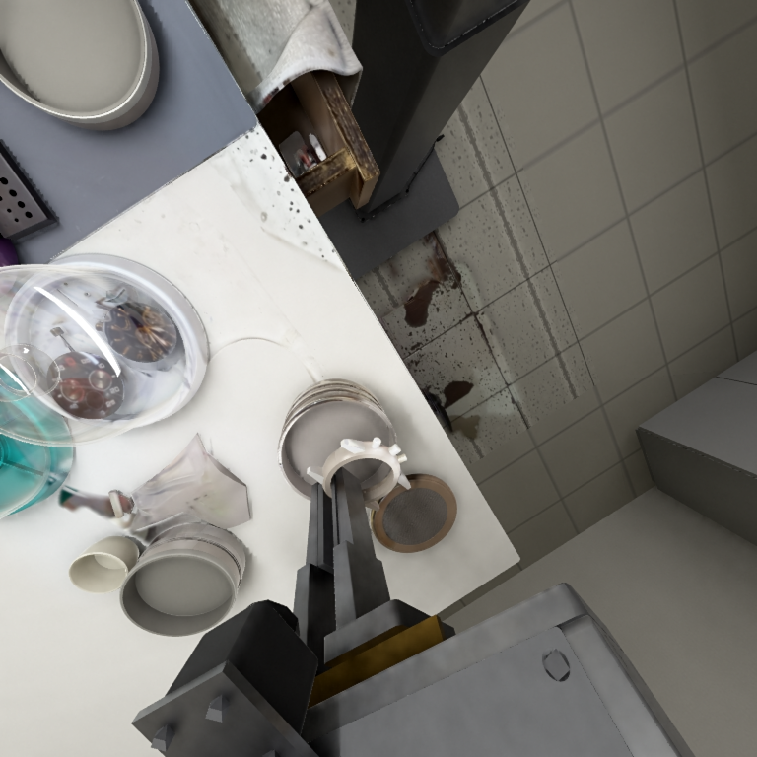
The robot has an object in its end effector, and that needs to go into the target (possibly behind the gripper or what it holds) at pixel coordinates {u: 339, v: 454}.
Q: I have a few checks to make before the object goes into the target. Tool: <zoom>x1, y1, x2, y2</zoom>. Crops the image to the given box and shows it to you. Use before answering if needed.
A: <zoom>170, 370, 430, 630</zoom>
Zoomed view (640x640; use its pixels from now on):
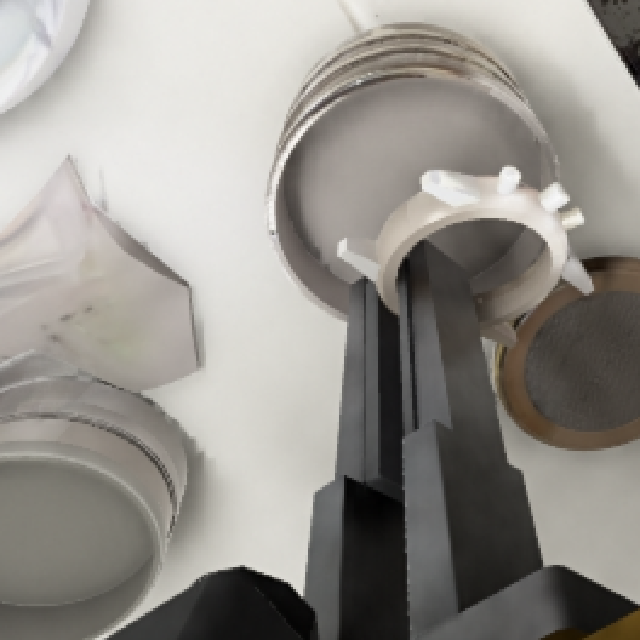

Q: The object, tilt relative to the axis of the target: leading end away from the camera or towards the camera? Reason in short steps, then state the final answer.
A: Leading end at (469, 240)
10 mm back along its center line: (476, 278)
If it were straight, that would be at (474, 267)
The difference has a component of 12.8 px away from the camera
At about 4.31 px/mm, that's 12.8 / 4.31 = 3.0 mm
Its back end leans asin(3.0 / 10) = 17° that way, so its leading end points towards the camera
Final answer: towards

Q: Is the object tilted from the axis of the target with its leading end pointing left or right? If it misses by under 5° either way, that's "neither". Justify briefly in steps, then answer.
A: Leading end at (469, 240)
10 mm back along its center line: (476, 278)
If it were straight, that would be at (474, 267)
The difference has a component of 0.3 px right
At about 4.99 px/mm, that's 0.3 / 4.99 = 0.1 mm
Its back end leans asin(0.1 / 10) = 1° that way, so its leading end points left
Final answer: neither
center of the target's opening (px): (418, 208)
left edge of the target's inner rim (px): (275, 231)
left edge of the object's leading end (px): (376, 256)
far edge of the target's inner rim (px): (434, 325)
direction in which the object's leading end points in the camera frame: [-0.19, -0.53, 0.83]
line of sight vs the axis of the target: 29°
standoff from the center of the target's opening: 15.7 mm
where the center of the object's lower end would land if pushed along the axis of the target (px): (462, 203)
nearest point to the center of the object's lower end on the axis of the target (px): (421, 245)
